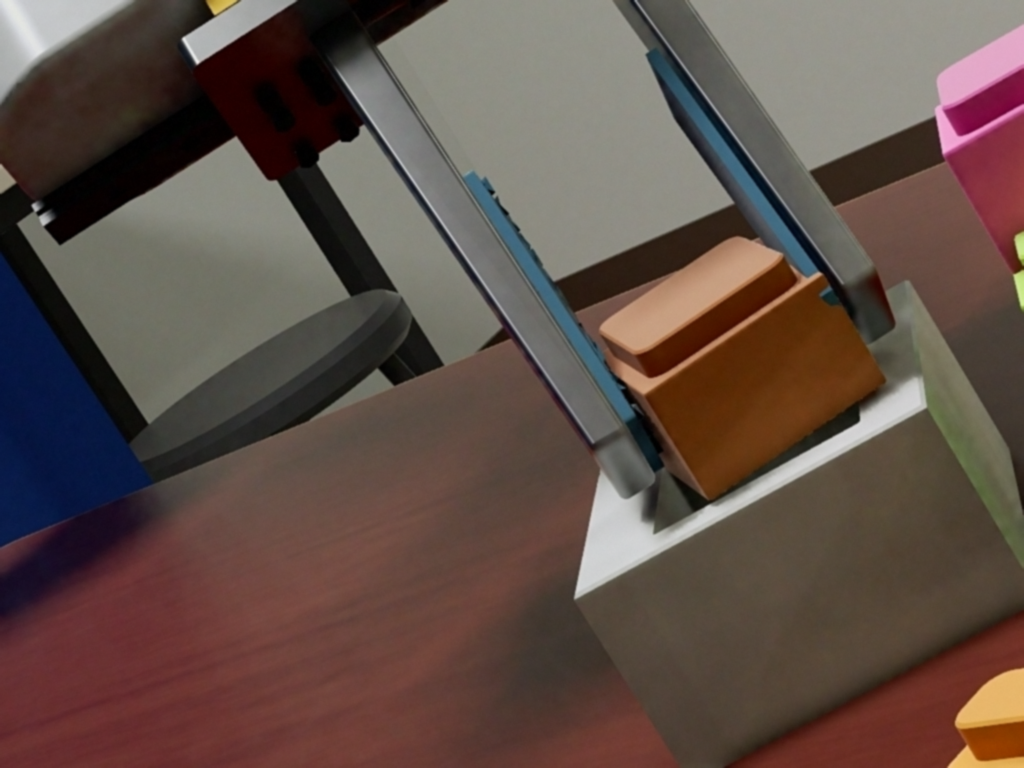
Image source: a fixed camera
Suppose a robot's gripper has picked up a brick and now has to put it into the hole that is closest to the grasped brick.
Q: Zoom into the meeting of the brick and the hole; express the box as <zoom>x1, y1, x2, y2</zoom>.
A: <zoom>480, 220, 960, 700</zoom>
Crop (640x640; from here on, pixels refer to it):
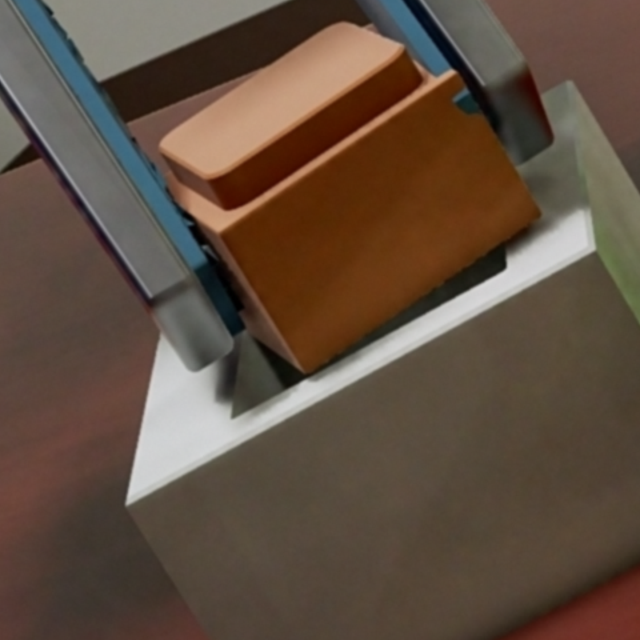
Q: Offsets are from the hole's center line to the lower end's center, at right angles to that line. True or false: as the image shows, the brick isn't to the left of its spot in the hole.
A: True
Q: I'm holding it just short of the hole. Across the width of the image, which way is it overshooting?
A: To the right.
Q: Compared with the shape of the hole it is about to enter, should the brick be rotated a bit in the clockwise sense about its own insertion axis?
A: Yes
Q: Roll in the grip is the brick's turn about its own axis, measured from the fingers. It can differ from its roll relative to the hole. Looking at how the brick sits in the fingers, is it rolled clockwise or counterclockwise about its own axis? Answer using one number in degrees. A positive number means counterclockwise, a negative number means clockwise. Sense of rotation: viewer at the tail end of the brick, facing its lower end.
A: 5
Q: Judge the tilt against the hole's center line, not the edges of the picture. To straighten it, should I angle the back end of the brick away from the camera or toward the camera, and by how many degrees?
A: Away from the camera, 4 degrees
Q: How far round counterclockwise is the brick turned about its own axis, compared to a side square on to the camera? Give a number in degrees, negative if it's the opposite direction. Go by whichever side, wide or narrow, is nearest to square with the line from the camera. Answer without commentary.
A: 9
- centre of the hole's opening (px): (369, 297)
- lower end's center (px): (383, 269)
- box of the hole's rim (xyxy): [230, 181, 507, 420]
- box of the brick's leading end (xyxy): [231, 170, 544, 376]
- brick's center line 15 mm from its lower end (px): (316, 160)
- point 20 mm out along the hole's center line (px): (279, 150)
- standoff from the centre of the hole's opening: 2.1 mm
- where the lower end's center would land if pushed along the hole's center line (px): (392, 284)
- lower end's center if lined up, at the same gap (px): (360, 282)
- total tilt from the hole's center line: 4 degrees
